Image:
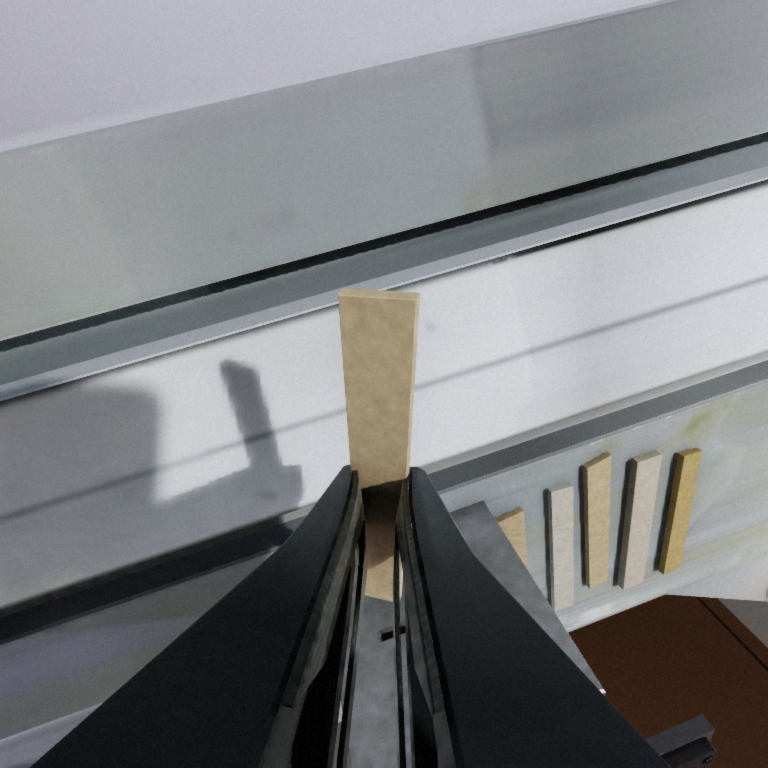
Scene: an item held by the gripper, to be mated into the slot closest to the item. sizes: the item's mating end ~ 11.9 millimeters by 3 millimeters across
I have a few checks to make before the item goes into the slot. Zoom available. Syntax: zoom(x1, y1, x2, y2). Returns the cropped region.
zoom(190, 440, 500, 750)
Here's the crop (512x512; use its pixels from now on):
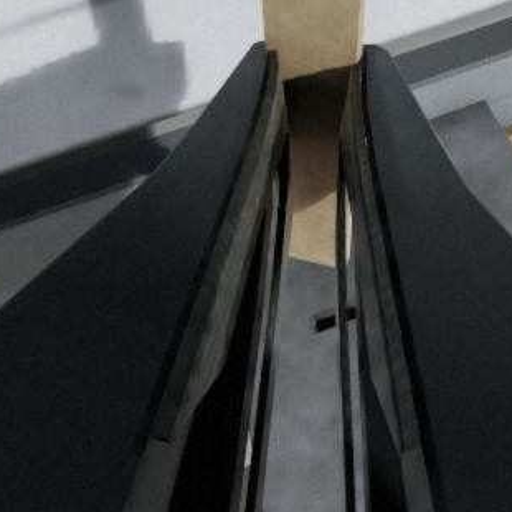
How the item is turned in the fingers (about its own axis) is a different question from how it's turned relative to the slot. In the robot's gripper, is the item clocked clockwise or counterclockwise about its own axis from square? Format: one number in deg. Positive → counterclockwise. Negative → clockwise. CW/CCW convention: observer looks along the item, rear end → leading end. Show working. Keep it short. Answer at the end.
Across its leading end, its midline runs from [282, 246] to [347, 264]
Square in the fingers, that would run from [280, 254] to [348, 256]
So it's rolled about 14° clockwise
Answer: -14
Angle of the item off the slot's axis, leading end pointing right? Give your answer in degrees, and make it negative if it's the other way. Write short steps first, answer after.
Leading end at [314, 255]
50 mm back along its center line: [311, 48]
If it were straight, that would be at [233, 35]
The difference has a component of 67.3 px right
At about 7.62 px/mm, that's 67.3 / 7.62 = 8.8 mm
Its rear end leans asin(8.8 / 50) = 10° that way, so its leading end points left
Answer: -10
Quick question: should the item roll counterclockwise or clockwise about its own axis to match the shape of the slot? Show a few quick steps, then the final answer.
Across its leading end, its midline runs from [282, 246] to [347, 264]
Matched to the slot, that would run from [281, 264] to [347, 247]
So it's rolled about 31° clockwise
Answer: counterclockwise
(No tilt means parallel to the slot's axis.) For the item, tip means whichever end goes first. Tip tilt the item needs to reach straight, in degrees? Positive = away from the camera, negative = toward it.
-8°
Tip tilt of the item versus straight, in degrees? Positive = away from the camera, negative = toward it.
+8°
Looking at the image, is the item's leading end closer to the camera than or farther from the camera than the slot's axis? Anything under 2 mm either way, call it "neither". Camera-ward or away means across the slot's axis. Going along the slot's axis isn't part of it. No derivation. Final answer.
closer
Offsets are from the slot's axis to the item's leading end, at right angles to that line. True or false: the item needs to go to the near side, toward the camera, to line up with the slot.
False
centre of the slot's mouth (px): [344, 312]
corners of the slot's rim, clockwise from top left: [312, 315], [371, 292], [377, 309], [316, 333]
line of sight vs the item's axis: 29 deg
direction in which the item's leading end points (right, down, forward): [0.01, 0.81, 0.58]
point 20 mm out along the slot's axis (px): [322, 252]
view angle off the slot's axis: 31 deg
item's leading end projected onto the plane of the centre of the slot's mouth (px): [348, 346]
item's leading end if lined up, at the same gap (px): [311, 222]
